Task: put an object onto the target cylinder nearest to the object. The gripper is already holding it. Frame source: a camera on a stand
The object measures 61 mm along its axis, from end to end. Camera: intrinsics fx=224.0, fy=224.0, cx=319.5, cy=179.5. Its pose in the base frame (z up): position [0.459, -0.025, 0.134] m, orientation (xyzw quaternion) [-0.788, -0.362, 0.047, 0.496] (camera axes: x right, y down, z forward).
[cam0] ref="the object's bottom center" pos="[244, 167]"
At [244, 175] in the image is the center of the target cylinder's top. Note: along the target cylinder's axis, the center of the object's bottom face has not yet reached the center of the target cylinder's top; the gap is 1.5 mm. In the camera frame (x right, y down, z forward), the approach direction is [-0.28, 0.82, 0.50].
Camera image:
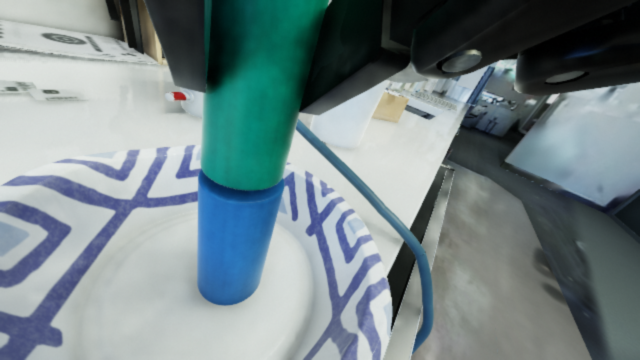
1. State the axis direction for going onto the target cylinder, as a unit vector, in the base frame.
[0.00, 0.00, -1.00]

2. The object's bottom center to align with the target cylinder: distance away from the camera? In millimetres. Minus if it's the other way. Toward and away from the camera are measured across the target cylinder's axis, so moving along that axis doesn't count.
-3

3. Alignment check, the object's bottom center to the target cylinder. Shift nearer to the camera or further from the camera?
Nearer

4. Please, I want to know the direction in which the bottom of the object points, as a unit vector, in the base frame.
[-0.01, -0.01, -1.00]

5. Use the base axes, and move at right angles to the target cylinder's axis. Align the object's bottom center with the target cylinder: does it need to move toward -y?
Yes

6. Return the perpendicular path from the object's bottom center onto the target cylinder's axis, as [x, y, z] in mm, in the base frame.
[2.3, -1.3, 0.0]

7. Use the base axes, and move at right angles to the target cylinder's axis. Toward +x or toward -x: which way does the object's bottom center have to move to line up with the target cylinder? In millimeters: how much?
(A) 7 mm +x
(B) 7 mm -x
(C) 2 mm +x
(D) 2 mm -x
C
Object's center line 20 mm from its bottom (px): [252, 115]
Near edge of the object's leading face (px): [241, 191]
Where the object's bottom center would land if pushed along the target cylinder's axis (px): [243, 171]
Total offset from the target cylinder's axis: 3 mm
